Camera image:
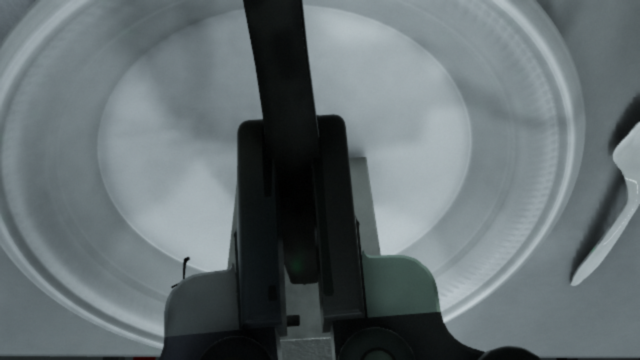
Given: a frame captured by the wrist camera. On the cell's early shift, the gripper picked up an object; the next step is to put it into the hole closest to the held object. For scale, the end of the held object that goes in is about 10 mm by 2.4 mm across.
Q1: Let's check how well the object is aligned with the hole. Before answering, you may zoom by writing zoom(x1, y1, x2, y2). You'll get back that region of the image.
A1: zoom(200, 190, 370, 360)
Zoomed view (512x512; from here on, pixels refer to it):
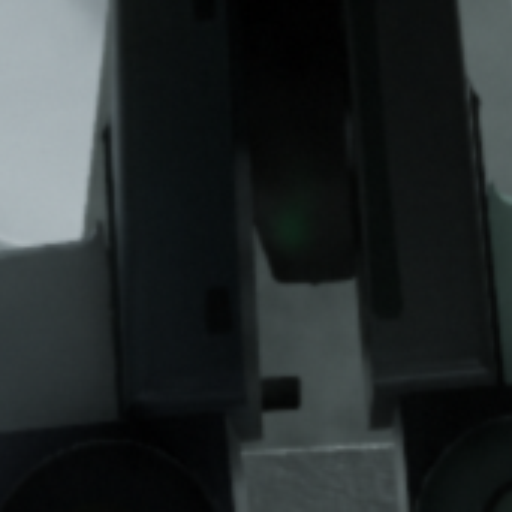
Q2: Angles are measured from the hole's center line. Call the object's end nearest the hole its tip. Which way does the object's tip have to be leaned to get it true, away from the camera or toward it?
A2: Toward
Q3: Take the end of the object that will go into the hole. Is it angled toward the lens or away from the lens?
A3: Away from the lens
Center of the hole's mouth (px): (244, 396)
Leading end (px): (315, 275)
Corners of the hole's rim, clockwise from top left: (188, 382), (300, 375), (300, 410), (186, 416)
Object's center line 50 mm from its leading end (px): (281, 22)
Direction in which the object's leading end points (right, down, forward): [0.02, 0.51, 0.86]
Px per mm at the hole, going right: 9.8
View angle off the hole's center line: 32°
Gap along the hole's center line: 19.6 mm
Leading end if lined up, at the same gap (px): (223, 286)
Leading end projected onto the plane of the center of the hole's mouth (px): (328, 385)
